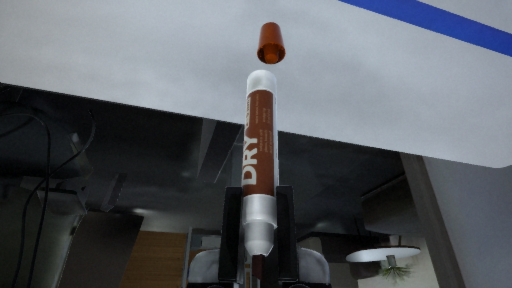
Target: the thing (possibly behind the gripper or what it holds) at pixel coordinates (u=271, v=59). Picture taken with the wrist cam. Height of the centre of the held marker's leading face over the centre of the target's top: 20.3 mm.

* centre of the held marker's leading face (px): x=261, y=80
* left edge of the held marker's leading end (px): x=247, y=80
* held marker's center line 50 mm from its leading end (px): x=260, y=146
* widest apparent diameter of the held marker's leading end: 29 px
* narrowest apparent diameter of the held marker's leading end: 22 px
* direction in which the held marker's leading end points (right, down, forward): [0.02, -0.81, 0.59]
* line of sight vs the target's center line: 44°
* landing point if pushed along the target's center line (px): x=261, y=56
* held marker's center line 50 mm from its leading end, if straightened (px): x=262, y=152
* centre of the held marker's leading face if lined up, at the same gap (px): x=272, y=83
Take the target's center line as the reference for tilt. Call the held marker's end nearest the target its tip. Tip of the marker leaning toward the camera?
No
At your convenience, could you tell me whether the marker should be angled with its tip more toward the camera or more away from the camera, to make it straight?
Toward
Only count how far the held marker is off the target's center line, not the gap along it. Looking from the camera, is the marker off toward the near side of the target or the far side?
Near side
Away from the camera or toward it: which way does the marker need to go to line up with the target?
away
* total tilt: 7°
